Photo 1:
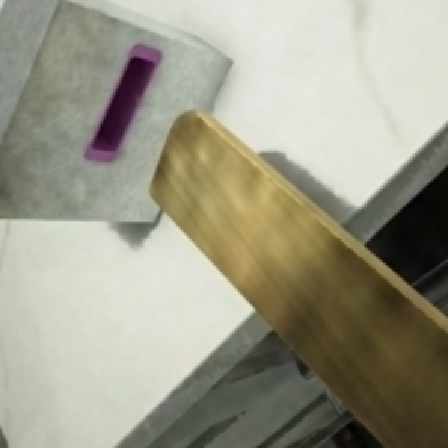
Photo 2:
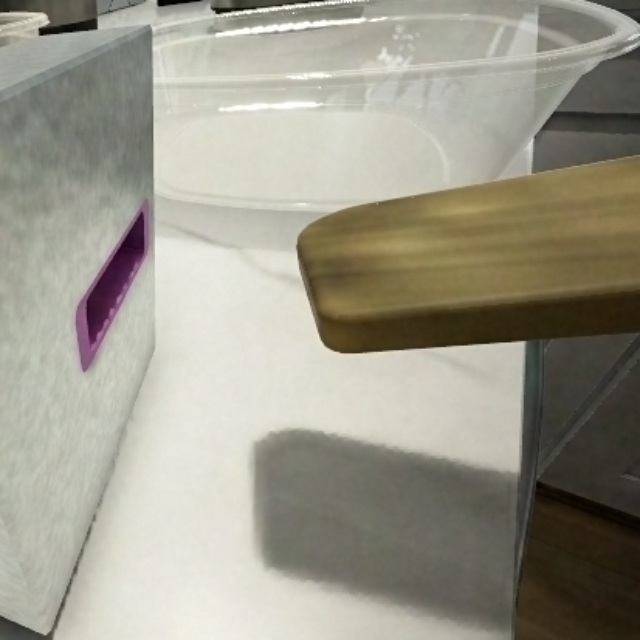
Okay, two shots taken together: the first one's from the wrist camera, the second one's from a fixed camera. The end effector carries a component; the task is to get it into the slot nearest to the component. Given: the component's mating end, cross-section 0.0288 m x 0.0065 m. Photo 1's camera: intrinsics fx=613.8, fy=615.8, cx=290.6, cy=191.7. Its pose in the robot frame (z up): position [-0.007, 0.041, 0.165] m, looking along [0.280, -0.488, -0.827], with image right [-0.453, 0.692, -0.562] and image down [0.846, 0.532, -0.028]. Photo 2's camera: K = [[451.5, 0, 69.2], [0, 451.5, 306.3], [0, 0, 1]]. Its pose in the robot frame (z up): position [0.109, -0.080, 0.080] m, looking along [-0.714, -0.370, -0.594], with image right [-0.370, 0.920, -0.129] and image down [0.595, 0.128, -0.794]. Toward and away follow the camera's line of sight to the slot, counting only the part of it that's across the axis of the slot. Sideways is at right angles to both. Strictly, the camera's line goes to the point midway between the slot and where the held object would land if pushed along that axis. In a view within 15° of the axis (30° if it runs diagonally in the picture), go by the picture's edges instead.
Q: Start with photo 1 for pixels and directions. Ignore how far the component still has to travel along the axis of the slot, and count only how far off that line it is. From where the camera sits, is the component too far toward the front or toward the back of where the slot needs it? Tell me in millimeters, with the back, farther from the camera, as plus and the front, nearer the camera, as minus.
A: -2 mm
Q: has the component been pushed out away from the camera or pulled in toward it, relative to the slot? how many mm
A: pulled in toward the camera, 2 mm
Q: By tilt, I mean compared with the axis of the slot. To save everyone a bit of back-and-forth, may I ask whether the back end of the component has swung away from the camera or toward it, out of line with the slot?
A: Toward
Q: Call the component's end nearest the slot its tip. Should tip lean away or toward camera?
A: toward
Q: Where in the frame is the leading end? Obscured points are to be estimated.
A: [171, 146]
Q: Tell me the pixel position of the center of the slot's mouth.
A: [123, 105]
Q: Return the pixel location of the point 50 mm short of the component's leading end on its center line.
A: [262, 238]
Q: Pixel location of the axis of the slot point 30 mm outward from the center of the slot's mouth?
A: [182, 154]
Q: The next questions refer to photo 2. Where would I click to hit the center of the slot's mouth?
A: [120, 273]
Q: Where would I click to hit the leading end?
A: [299, 275]
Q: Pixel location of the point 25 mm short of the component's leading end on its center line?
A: [530, 247]
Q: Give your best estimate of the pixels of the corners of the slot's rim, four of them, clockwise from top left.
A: [143, 208], [144, 253], [91, 355], [84, 302]
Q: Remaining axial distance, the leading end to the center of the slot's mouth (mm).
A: 27 mm
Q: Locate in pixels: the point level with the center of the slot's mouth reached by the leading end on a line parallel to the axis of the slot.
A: [121, 259]
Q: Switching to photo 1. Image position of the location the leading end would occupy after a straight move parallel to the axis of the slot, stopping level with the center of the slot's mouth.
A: [118, 102]
